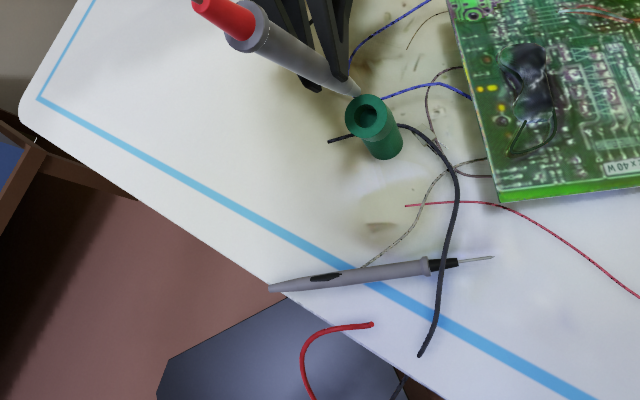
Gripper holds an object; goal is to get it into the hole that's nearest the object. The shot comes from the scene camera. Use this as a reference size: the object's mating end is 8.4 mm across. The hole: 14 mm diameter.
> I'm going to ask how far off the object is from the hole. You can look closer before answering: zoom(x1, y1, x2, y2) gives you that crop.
zoom(300, 60, 400, 160)
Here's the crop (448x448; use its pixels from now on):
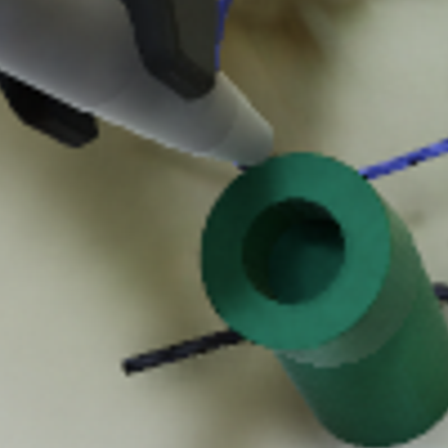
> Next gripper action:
Tilt the object's back end 3° up in the image, pivoting on its leading end. Move the object 4 mm right and 13 mm down in the image. Then push it straight in.
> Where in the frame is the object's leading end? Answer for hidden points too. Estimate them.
(252, 142)
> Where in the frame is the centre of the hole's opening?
(292, 251)
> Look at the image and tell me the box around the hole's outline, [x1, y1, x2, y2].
[242, 198, 344, 304]
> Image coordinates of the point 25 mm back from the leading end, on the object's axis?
(195, 109)
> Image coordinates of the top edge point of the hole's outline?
(293, 197)
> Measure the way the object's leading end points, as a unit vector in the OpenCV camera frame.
[0.36, -0.12, 0.93]
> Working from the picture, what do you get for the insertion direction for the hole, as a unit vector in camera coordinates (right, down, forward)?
[0.34, -0.07, 0.94]
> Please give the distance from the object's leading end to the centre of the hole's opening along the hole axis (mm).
6
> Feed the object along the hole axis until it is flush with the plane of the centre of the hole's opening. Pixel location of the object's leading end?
(263, 152)
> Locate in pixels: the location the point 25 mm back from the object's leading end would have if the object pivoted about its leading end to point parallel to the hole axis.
(200, 97)
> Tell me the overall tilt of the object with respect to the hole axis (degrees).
3
